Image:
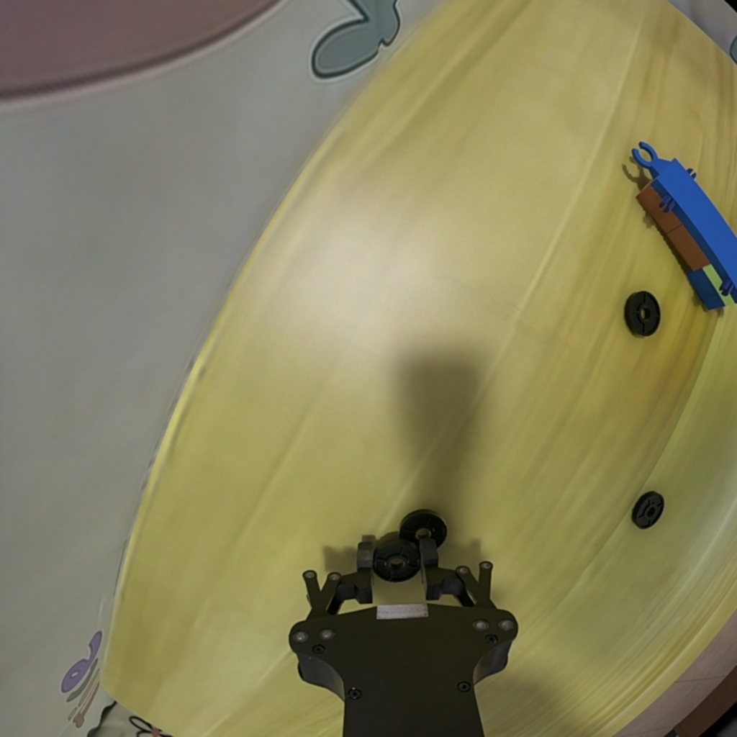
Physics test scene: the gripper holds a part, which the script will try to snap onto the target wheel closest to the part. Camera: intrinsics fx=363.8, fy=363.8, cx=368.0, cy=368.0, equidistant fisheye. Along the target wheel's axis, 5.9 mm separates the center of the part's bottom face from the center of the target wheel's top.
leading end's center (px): (396, 558)
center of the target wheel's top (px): (423, 534)
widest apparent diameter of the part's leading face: 49 px
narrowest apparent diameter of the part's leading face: 38 px
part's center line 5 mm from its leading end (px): (396, 563)
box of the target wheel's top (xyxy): [398, 513, 447, 554]
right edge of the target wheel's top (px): (447, 530)
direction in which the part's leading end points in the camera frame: [0.02, -0.09, 1.00]
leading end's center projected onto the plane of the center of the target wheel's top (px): (396, 552)
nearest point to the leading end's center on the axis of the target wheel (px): (424, 540)

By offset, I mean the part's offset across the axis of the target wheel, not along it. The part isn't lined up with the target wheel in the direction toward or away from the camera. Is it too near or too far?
Too far
